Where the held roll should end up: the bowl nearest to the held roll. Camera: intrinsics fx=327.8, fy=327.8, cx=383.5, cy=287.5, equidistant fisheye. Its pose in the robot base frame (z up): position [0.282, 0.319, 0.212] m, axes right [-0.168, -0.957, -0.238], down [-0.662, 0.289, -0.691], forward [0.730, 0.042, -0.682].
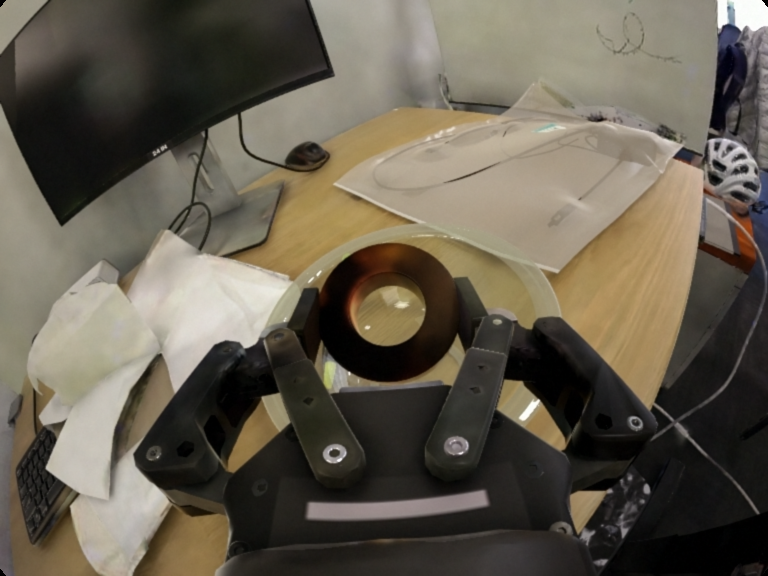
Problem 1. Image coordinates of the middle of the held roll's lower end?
(391, 318)

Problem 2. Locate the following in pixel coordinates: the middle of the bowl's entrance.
(402, 316)

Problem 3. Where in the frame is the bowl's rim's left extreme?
(274, 357)

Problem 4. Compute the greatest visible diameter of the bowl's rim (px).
275 px

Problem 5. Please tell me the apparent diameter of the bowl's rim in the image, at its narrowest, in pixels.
216 px

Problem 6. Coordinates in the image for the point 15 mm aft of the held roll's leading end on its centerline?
(387, 310)

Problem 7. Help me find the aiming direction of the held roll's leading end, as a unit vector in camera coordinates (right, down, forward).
[0.12, 0.35, 0.93]

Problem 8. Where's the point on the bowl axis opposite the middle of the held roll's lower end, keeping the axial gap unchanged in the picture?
(396, 299)

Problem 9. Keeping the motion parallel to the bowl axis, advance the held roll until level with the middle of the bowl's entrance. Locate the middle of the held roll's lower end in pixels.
(397, 335)

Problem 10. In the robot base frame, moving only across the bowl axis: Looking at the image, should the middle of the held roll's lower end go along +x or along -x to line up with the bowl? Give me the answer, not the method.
+x

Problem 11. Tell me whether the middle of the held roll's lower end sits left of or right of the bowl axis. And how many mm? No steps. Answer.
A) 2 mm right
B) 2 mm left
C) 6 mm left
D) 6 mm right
C

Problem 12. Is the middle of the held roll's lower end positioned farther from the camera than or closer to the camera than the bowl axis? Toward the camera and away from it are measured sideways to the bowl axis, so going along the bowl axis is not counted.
closer

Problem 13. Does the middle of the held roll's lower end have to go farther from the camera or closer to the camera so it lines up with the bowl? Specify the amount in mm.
farther, 11 mm

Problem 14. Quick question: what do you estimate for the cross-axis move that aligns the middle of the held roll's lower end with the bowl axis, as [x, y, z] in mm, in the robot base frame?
[11.7, -5.2, 0.0]

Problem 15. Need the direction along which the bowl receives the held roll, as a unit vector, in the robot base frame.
[0.00, 0.00, -1.00]

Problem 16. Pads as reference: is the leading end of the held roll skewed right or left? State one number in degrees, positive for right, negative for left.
5

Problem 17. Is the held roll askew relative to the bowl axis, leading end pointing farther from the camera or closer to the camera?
farther

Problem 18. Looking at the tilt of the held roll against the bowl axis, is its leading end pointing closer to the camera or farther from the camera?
farther
